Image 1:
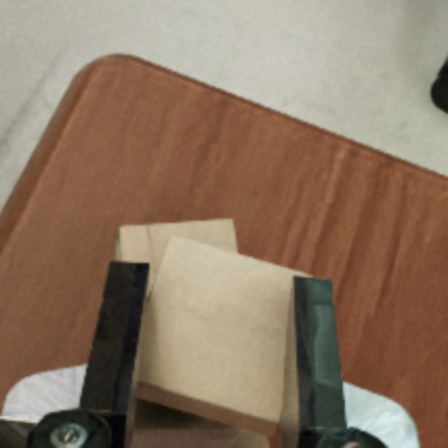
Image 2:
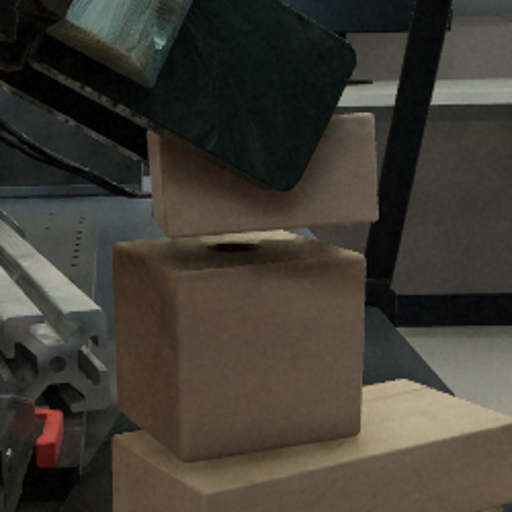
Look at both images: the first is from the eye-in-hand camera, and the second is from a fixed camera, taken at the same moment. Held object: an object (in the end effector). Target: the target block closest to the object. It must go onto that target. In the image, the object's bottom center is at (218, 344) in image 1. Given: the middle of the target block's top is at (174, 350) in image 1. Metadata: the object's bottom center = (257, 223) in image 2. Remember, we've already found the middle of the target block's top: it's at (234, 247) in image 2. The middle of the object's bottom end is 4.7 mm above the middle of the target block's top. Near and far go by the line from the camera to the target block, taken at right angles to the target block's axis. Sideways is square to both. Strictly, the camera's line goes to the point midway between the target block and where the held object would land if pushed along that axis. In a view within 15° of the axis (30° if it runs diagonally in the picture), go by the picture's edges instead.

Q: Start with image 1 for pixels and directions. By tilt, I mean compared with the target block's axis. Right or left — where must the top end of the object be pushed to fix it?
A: It must be pushed to the right.
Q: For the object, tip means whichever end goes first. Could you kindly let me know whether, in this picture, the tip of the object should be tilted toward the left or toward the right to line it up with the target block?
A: The tip should be tilted toward the left.
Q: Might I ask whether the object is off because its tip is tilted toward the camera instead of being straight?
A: No
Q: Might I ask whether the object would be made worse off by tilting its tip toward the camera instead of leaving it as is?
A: No
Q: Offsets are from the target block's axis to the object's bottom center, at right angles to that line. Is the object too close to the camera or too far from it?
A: Too far
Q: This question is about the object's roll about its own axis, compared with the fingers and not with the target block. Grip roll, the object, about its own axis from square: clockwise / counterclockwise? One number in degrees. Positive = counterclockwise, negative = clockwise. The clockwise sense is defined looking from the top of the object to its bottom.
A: -12
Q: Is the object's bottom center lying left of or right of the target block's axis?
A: right
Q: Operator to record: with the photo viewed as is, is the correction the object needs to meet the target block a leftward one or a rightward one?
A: Leftward
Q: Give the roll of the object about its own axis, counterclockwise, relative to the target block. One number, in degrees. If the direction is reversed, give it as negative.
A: -17
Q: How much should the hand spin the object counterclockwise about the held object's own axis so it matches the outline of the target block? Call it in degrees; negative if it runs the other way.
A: 17
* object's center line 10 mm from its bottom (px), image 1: (221, 330)
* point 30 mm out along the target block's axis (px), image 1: (193, 302)
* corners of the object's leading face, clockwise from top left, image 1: (169, 257), (307, 297), (271, 438), (122, 394)
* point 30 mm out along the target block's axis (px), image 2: (233, 43)
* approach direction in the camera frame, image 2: [0.02, 0.95, 0.31]
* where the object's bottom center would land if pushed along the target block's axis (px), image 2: (257, 255)
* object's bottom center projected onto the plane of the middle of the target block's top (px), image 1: (214, 351)
